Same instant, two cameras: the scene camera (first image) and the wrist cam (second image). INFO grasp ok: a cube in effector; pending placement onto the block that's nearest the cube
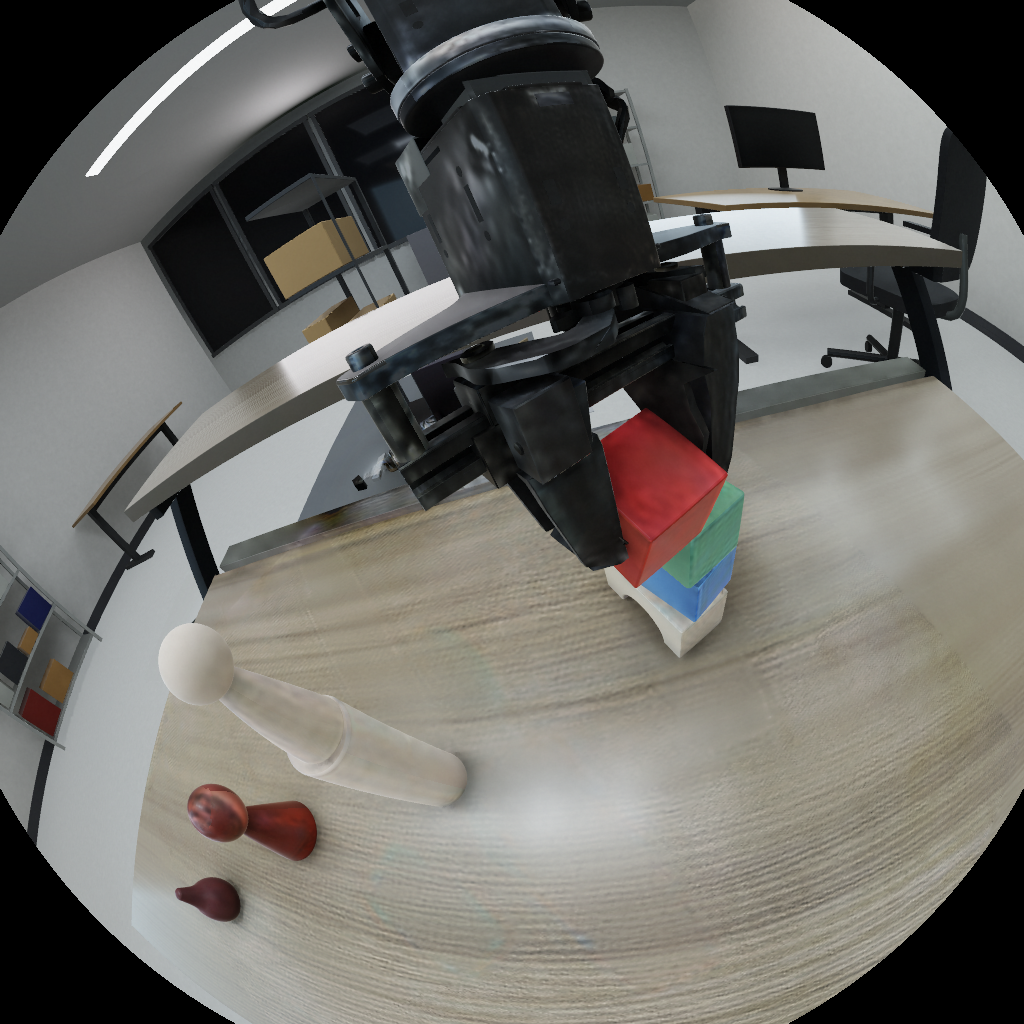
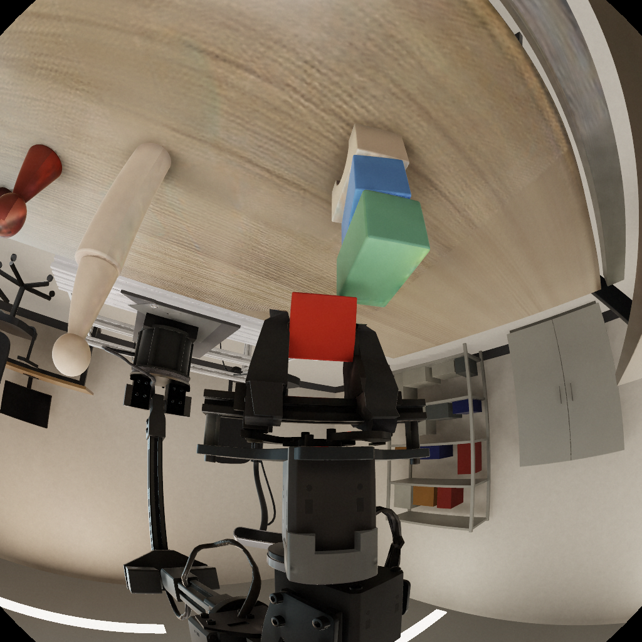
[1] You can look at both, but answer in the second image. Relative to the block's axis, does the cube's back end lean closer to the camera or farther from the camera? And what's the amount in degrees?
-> Farther, 16 deg

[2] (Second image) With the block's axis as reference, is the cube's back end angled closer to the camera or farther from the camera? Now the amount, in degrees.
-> Farther, 16 deg

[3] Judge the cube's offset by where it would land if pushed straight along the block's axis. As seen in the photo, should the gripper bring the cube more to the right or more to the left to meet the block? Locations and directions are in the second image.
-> It should bring it more to the right.

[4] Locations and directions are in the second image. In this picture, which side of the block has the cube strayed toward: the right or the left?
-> It has strayed toward the left.

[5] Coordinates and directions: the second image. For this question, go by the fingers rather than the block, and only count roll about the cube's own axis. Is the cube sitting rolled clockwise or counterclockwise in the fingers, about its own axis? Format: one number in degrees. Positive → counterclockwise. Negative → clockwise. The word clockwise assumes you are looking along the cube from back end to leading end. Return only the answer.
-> +2

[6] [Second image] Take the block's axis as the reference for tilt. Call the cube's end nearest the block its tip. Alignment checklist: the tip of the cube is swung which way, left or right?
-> right

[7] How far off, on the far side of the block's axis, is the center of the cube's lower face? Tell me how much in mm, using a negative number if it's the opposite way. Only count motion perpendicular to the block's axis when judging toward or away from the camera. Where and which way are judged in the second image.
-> +9.1

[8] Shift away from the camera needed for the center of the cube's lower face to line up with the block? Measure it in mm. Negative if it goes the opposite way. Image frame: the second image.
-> -9.1
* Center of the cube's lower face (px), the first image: (638, 526)
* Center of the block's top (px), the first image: (658, 475)
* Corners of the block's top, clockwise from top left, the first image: (579, 462), (632, 426), (746, 491), (691, 542)
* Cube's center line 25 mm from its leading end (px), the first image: (648, 477)
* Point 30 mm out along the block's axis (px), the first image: (650, 405)
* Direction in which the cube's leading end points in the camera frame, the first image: [0.16, 0.52, 0.84]
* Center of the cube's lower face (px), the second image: (321, 300)
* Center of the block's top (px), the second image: (378, 279)
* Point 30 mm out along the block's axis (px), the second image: (381, 338)
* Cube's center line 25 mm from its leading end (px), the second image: (318, 350)
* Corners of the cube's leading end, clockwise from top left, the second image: (292, 291), (357, 296), (344, 307), (290, 303)
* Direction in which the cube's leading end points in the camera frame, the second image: [0.06, -0.99, 0.13]
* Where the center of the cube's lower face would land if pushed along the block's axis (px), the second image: (321, 289)
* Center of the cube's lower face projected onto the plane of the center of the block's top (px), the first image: (640, 538)
